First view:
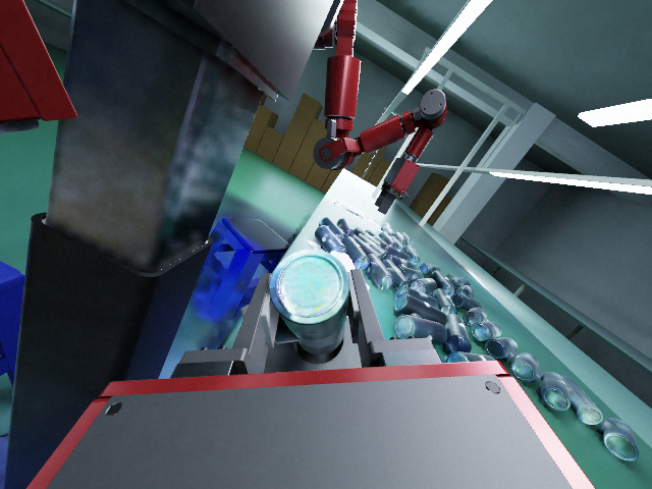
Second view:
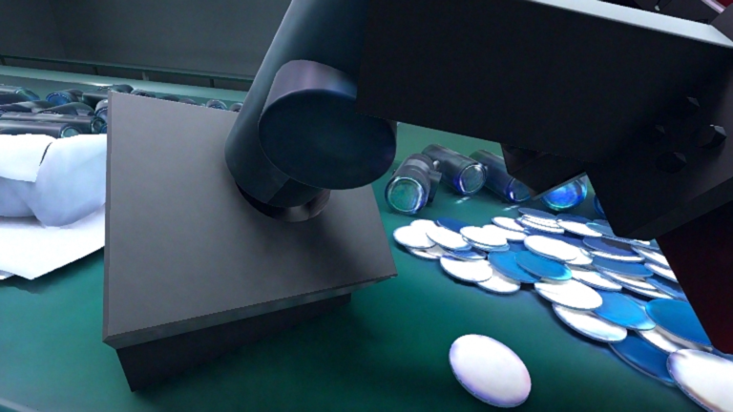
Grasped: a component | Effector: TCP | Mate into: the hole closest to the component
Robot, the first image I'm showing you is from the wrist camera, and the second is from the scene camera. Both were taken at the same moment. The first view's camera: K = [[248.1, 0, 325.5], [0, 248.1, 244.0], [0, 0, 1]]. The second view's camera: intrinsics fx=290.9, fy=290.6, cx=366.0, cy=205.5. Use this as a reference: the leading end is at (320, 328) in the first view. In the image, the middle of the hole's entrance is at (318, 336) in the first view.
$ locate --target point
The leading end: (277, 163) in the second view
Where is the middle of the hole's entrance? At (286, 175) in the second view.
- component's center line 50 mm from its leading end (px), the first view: (316, 313)
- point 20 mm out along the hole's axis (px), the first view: (316, 330)
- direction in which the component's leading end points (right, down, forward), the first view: [0.04, 0.53, 0.85]
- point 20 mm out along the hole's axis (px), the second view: (302, 153)
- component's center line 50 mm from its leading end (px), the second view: (331, 93)
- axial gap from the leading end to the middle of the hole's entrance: 0.31 cm
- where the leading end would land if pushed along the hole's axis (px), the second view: (275, 166)
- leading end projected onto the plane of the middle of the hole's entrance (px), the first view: (320, 329)
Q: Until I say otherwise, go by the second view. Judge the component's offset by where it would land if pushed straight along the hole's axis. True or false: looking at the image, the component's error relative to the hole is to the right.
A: False
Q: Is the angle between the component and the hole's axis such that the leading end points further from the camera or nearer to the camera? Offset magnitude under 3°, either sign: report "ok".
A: ok
